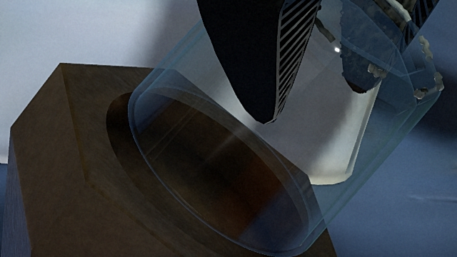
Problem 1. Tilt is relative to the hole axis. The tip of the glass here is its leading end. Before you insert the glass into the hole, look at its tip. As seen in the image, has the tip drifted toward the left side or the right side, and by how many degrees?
The left side, 1.7 degrees

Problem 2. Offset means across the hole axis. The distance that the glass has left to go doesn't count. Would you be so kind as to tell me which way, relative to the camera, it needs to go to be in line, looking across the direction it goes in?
Away from the camera

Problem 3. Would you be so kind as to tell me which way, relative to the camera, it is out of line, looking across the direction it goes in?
Toward the camera
